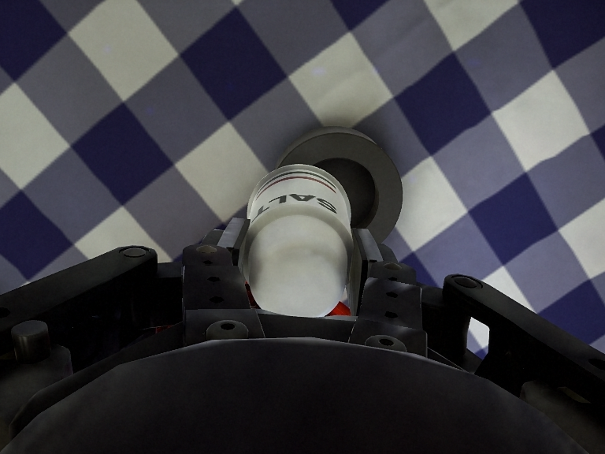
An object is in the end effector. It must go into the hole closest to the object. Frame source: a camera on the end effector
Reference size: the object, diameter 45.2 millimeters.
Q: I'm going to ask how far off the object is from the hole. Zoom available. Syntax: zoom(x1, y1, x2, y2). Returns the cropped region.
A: zoom(180, 60, 480, 360)
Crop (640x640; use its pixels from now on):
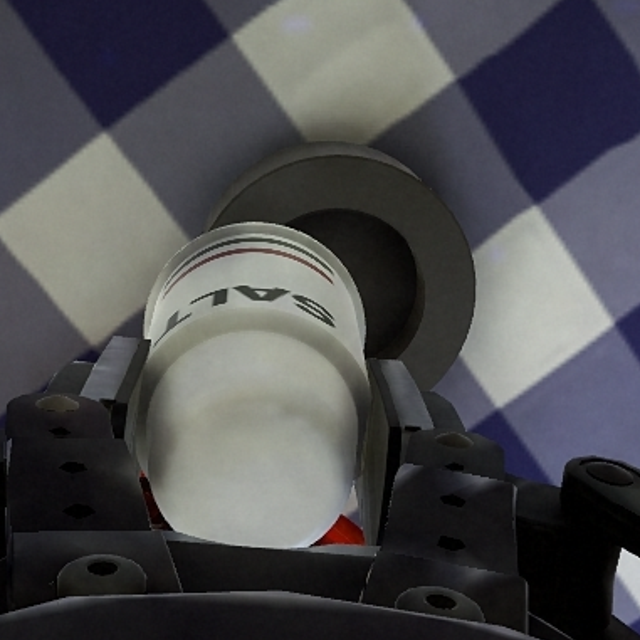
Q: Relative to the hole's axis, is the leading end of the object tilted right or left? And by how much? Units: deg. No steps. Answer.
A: Right, 1°
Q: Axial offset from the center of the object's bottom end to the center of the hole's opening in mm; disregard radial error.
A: 46 mm
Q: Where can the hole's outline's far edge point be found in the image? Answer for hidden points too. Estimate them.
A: [350, 382]
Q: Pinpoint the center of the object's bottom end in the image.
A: [254, 329]
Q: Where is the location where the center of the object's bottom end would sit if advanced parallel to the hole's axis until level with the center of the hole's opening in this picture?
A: [251, 274]
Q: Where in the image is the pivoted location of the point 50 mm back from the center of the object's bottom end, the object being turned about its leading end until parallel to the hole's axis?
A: [260, 422]
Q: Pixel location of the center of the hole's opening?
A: [334, 299]
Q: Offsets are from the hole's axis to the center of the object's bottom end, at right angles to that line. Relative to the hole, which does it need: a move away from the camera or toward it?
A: away
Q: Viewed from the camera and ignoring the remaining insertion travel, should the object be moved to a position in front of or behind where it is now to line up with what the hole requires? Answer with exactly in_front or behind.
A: behind
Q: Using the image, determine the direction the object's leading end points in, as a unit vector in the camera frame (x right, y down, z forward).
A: [0.00, -0.32, 0.95]
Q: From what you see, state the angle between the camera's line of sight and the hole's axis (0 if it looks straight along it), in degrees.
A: 17°
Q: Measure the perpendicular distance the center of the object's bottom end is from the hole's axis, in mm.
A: 22 mm
